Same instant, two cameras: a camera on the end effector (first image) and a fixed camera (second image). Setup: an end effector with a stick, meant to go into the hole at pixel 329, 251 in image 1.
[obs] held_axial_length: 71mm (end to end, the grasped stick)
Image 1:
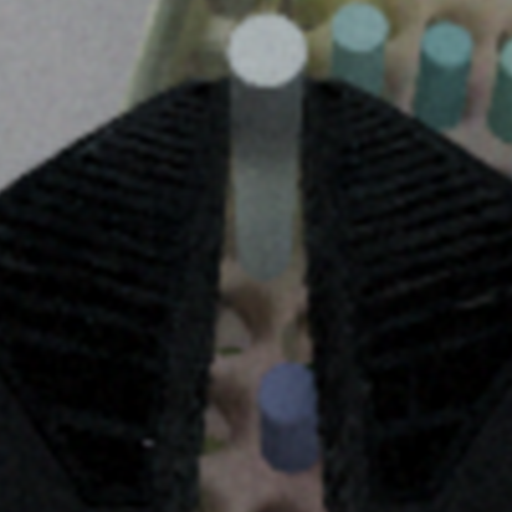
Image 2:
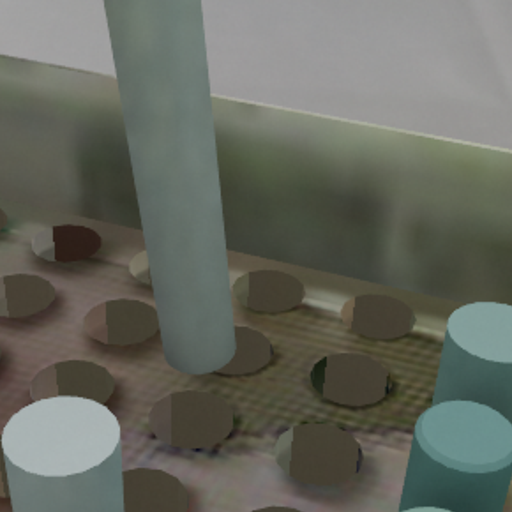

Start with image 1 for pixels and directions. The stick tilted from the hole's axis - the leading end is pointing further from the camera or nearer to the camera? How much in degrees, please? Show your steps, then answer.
If it were straight, the stick would be seen about 24° from end-on
It's seen about 17° from end-on
Its top leans 24 - 17 = 7° nearer to the camera, so its leading end points further from the camera
So: further, 7 degrees

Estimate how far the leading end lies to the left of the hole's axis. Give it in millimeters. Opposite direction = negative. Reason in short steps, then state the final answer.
Leading end at (264, 254), hole at (329, 251)
Gap along the axis ≈ 0.8 mm
Pushed straight in, it lands at (264, 257)
Its miss has a component of 64.7 px to the left
Scale that way ≈ 6.72 px/mm
Offset = 64.7 / 6.72 = 9.6 mm
So: 9.6

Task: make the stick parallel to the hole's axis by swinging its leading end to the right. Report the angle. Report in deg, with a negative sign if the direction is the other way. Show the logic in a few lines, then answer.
Leading end at (264, 254)
50 mm back along its center line: (266, 123)
If it were straight, that would be at (258, 80)
The difference has a component of 8.5 px to the right
At about 8.2 px/mm, that's 8.5 / 8.2 = 1.0 mm
Its top leans asin(1.0 / 50) = 1° that way, so its leading end points to the left
So: 1

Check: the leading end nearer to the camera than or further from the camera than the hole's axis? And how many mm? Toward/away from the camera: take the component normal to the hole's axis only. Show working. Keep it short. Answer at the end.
Image 1: leading end at (264, 254), hole at (329, 251)
Image 2: leading end at (200, 353), hole at (191, 418)
Let g be the gap along the axis, d the offset away from image 1's camera, and s the offset to the right in image 1
s ≈ -9.6 mm
In image 1 it looks -0.8 mm out along the axis: 0.41 g + 0.91 d + 0.05 s = -0.8
In image 2 it looks 7.1 mm out along the axis: 0.74 g - 0.12 d - 0.66 s = 7.1
Solving: g = 0.9 mm, d = -0.8 mm
So: nearer, 0.8 mm
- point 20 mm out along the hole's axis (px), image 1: (331, 189)
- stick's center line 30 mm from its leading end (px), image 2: (165, 96)
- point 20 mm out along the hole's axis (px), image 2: (192, 253)
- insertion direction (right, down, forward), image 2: [-0.04, 0.78, 0.62]
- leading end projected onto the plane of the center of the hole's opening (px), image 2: (200, 359)

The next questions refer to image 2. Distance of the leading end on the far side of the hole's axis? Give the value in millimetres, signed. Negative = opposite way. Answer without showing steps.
9.6

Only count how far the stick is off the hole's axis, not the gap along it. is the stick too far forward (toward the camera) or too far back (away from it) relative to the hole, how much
too far back, 9.6 mm
